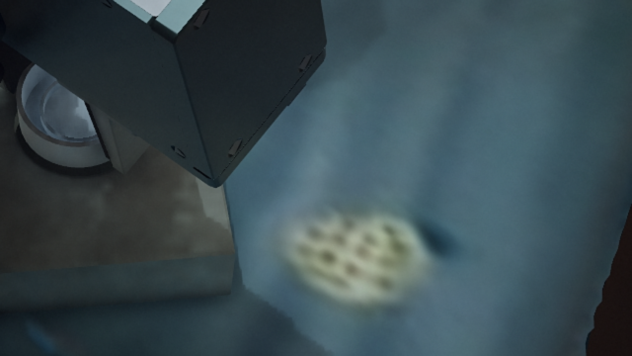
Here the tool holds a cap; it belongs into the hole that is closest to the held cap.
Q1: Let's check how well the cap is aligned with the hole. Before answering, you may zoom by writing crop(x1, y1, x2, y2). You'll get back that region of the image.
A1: crop(10, 10, 230, 230)
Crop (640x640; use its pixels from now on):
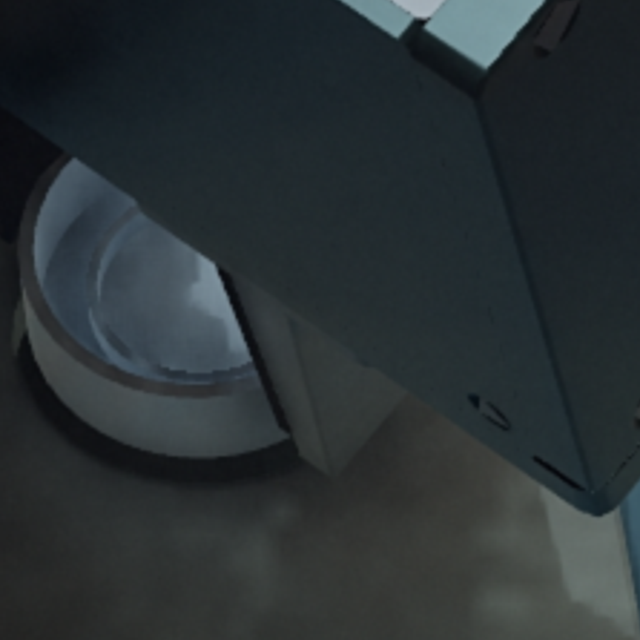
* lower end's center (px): (204, 310)
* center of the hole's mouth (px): (199, 337)
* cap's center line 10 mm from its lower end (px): (199, 254)
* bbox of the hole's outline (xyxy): [12, 193, 384, 485]
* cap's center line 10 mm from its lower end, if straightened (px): (206, 244)
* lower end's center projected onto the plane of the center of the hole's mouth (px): (204, 332)
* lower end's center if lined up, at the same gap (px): (199, 315)
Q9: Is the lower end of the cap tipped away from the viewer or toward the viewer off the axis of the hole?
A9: away
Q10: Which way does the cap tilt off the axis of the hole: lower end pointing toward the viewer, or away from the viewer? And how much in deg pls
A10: away, 7°
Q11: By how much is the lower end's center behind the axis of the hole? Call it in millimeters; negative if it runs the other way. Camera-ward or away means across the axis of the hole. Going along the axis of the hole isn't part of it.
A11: 1
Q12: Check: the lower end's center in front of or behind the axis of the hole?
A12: behind
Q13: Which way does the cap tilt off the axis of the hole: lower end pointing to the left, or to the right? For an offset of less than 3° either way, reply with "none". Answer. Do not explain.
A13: right
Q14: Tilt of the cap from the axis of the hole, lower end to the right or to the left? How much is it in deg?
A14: right, 4°
